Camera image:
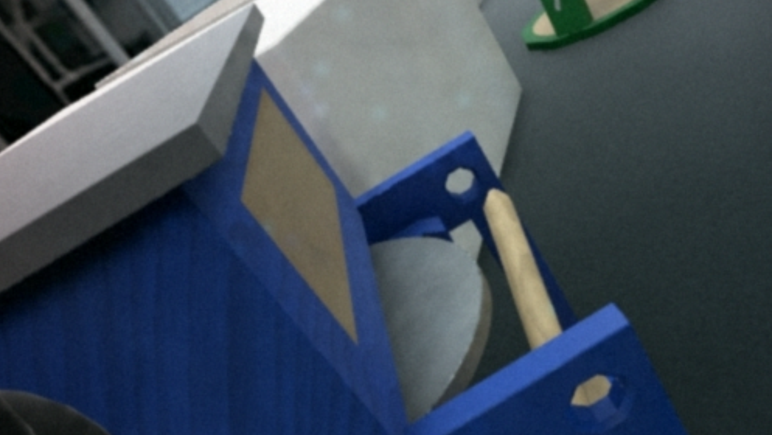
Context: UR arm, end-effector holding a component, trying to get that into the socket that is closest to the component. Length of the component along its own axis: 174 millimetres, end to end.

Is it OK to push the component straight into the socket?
Not yet. Swing the component's tail end 16.9° toward the top of the picture, pivoting on its leading end. Move the component 6.2 mm left and 2.0 mm toward the bottom of the picture. Then guide it straight in.
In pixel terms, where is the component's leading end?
(493, 193)
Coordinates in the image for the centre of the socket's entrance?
(462, 184)
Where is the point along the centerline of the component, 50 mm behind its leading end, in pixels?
(537, 313)
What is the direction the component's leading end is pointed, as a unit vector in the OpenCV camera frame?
[-0.25, -0.69, 0.68]
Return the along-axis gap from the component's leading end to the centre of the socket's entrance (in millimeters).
15.9 mm
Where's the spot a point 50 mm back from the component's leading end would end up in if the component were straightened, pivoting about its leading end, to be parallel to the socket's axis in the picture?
(544, 263)
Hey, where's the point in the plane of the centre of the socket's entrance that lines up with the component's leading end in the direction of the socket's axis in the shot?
(481, 176)
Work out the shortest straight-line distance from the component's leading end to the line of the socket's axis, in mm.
6.6 mm
